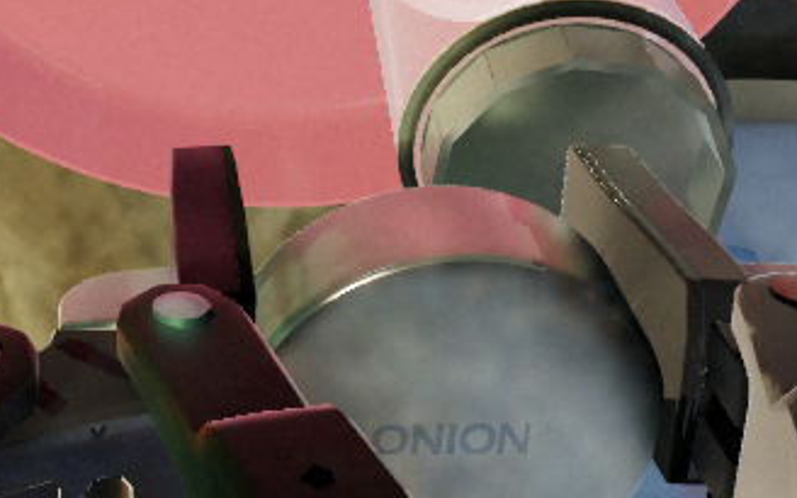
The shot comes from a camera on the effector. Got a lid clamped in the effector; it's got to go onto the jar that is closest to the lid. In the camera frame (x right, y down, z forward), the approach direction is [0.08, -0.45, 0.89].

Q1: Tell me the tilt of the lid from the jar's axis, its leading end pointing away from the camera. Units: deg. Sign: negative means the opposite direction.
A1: 0
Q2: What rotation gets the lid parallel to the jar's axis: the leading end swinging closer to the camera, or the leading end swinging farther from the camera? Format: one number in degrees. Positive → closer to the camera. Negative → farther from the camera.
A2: 0
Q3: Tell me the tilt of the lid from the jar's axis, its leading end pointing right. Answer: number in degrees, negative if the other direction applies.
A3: -5
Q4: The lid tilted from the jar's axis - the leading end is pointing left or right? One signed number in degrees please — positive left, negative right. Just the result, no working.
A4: 5
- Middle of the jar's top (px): (579, 189)
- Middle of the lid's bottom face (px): (423, 355)
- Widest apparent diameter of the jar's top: 307 px
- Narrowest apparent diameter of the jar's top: 244 px
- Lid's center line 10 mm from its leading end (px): (443, 418)
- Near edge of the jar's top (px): (548, 63)
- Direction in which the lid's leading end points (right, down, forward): [-0.01, -0.41, 0.91]
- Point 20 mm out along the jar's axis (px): (618, 289)
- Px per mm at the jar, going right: 8.3
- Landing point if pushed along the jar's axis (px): (396, 202)
